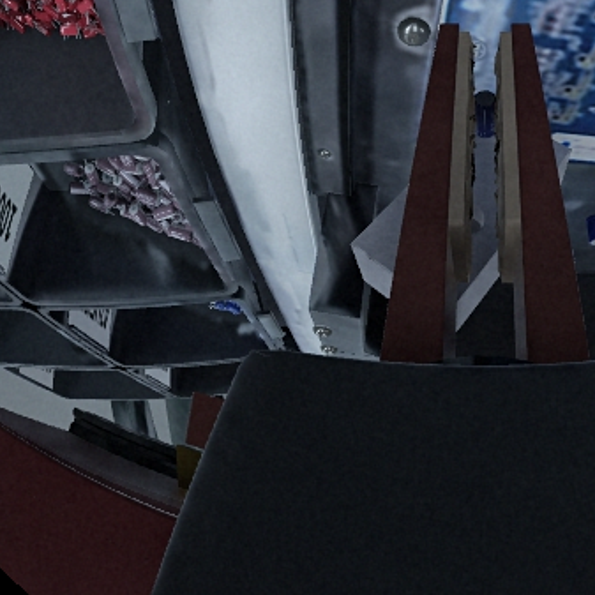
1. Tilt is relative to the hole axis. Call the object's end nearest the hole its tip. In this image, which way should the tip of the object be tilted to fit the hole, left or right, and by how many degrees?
Left, 4 degrees
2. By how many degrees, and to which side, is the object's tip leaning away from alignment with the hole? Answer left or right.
4 degrees, right
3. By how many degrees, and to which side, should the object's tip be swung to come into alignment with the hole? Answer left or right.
4 degrees, left
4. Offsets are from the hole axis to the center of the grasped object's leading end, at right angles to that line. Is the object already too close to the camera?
No
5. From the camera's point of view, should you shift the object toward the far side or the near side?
The near side
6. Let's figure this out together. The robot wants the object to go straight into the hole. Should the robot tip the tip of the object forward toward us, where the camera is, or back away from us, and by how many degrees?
Forward toward us, 5 degrees.
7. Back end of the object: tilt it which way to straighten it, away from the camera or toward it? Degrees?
Away from the camera, 5°
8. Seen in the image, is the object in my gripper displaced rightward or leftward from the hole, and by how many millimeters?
Rightward, 2.9 mm
